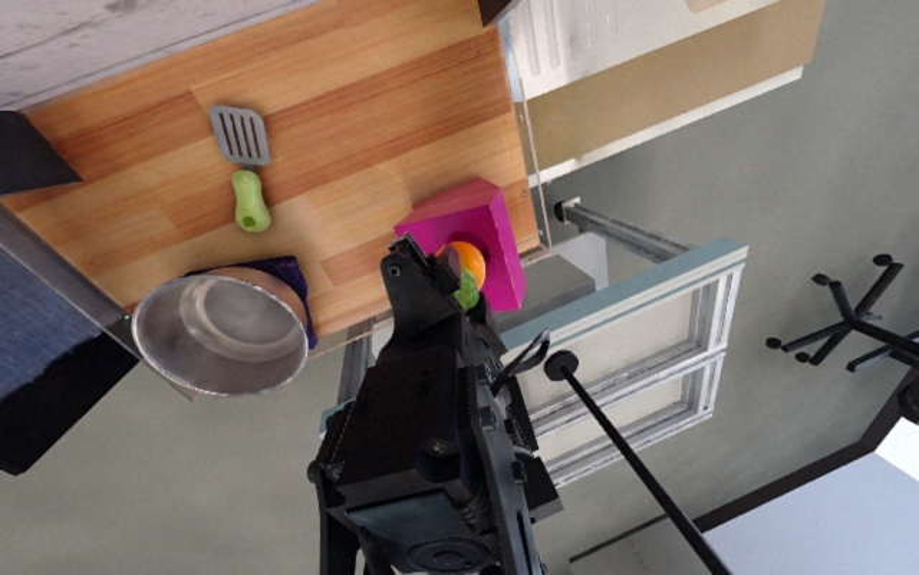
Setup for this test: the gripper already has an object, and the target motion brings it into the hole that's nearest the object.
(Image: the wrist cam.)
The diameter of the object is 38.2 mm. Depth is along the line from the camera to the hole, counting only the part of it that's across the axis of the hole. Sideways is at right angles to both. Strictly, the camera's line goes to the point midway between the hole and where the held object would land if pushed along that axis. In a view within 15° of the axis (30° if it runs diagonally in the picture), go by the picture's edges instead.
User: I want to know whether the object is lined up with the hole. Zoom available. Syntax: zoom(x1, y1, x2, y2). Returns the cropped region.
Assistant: zoom(400, 190, 550, 340)
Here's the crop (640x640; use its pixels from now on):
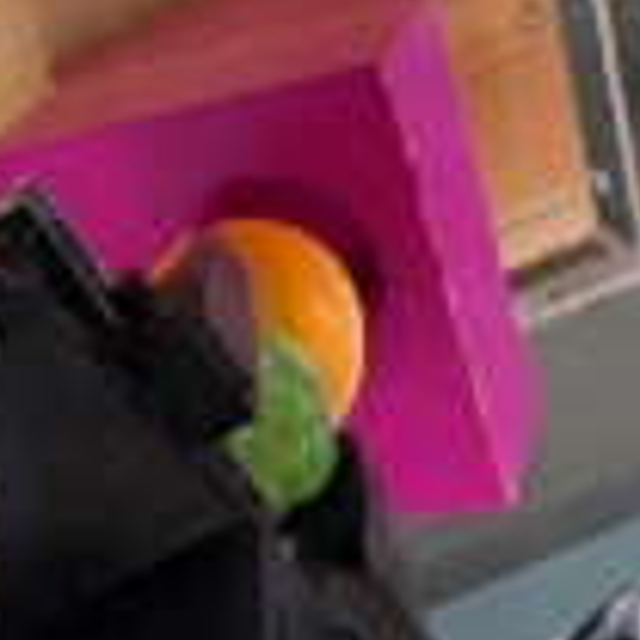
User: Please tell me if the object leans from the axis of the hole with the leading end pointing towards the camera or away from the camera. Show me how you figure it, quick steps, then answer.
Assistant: Leading end at (251, 317)
30 mm back along its center line: (242, 403)
If it were straight, that would be at (193, 414)
The difference has a component of 29.4 px towards the camera
At about 4.97 px/mm, that's 29.4 / 4.97 = 5.9 mm
Its tail end leans asin(5.9 / 30) = 11° that way, so its leading end points away from the camera
=> away
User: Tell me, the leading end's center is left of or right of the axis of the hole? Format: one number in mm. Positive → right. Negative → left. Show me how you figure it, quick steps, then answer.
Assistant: Leading end at (251, 317), hole at (279, 276)
Gap along the axis ≈ 15.0 mm
Pushed straight in, it lands at (276, 276)
Its miss has a component of 2.5 px left
Scale that way ≈ 5.5 px/mm
Offset = 2.5 / 5.5 = 0.5 mm
=> -0.5
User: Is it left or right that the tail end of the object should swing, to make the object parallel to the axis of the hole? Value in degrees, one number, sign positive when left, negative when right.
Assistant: 11
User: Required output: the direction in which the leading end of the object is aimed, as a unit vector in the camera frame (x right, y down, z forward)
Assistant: [0.05, -0.50, 0.86]
